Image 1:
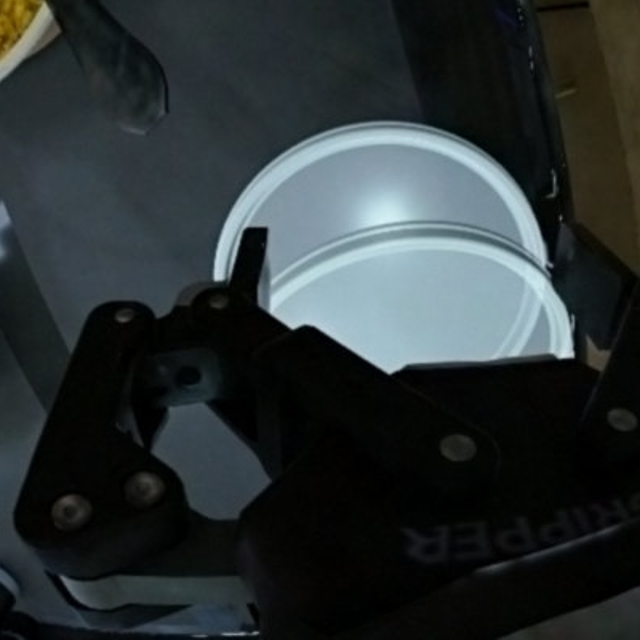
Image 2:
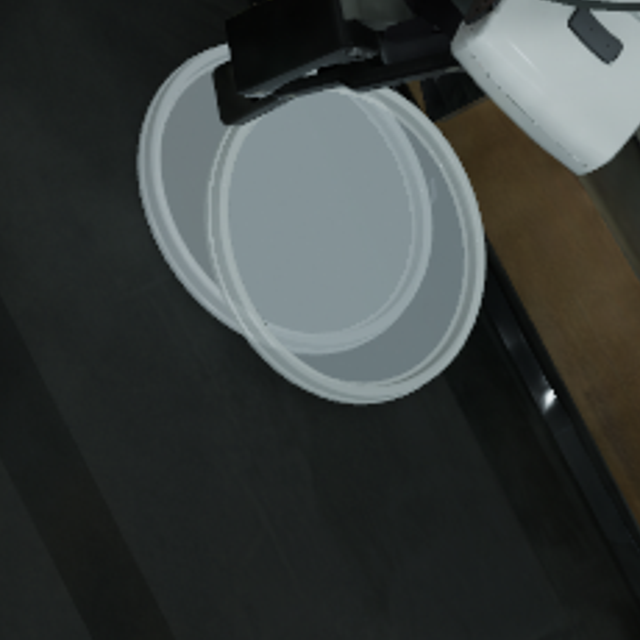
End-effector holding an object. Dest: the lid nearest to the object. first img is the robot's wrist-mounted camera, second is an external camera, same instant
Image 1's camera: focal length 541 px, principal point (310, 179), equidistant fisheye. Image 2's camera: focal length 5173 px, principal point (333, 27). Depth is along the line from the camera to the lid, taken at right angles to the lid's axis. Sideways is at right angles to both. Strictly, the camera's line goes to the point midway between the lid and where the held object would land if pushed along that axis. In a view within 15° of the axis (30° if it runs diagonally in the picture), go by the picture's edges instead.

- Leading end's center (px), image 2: (342, 238)
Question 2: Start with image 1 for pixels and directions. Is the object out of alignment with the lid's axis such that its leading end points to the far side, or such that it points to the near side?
Near side
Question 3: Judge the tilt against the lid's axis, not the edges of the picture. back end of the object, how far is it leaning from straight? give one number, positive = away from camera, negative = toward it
+9.6°
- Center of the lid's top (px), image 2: (294, 189)
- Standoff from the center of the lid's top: 1.1 cm
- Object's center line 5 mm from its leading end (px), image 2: (350, 235)
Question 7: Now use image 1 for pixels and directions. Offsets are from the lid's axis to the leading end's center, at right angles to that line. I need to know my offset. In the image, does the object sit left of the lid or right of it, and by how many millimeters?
Right of it, 1 mm
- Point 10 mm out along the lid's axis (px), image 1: (387, 313)
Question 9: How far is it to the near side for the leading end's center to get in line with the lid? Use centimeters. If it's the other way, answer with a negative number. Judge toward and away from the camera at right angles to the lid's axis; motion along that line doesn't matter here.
+2.4
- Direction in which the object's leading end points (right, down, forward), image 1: [-0.02, -0.40, 0.92]
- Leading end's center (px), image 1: (403, 374)
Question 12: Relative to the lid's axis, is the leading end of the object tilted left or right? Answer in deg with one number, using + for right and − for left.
-0.8
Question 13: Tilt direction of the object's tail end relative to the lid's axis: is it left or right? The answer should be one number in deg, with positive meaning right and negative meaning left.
+0.8
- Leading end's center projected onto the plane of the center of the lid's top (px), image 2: (325, 249)
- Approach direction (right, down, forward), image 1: [0.03, -0.25, 0.97]
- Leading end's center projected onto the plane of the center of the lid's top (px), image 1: (399, 356)
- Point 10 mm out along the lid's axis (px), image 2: (309, 179)
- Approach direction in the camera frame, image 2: [-0.52, 0.39, 0.76]
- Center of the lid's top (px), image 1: (384, 299)
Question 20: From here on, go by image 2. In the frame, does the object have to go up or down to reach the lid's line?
It has to go up in the frame.
